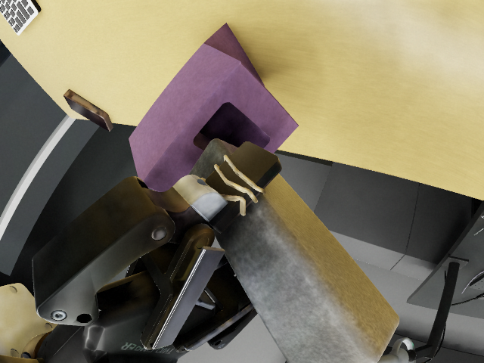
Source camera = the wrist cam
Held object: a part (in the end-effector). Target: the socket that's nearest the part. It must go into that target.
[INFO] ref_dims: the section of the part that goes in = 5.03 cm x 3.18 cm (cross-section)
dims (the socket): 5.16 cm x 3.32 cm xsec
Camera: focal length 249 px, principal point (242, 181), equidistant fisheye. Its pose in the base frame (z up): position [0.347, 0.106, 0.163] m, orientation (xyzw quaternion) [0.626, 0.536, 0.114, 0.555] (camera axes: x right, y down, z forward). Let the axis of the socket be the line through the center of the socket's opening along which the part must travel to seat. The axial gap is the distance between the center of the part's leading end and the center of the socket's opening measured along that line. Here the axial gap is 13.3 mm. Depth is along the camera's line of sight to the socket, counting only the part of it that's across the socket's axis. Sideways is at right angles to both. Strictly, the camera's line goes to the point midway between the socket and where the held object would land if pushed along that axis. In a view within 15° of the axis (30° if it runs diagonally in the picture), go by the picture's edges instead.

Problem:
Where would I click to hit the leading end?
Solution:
(228, 168)
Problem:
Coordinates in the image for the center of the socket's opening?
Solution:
(235, 140)
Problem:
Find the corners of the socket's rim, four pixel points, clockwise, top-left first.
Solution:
(226, 99), (272, 139), (241, 172), (190, 142)
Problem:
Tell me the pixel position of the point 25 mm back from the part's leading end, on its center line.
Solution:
(247, 194)
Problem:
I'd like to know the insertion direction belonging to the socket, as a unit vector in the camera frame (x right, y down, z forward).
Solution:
[-0.47, -0.62, 0.63]
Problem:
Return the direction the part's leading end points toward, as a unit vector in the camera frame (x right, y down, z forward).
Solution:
[-0.45, -0.62, 0.64]
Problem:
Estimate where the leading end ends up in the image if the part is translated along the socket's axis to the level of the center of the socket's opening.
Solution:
(219, 156)
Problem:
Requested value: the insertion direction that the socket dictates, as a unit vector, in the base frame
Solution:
[-0.05, -0.85, -0.52]
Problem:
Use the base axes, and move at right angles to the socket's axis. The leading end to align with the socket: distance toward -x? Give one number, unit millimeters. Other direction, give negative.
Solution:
4
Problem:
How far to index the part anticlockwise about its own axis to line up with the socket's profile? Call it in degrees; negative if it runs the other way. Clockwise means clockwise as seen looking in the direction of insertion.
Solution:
-8
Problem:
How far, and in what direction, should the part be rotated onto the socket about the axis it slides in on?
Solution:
8 degrees clockwise
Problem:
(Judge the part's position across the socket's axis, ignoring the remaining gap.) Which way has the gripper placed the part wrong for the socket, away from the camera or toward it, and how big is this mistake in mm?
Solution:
Away from the camera, 3 mm.
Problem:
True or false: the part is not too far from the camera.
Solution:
False
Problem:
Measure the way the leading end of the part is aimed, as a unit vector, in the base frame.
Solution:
[-0.04, -0.85, -0.53]
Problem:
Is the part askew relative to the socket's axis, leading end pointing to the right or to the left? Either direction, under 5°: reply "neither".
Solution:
neither
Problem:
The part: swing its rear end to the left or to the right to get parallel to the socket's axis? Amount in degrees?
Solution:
1° right
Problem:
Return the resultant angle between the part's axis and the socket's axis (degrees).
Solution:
1
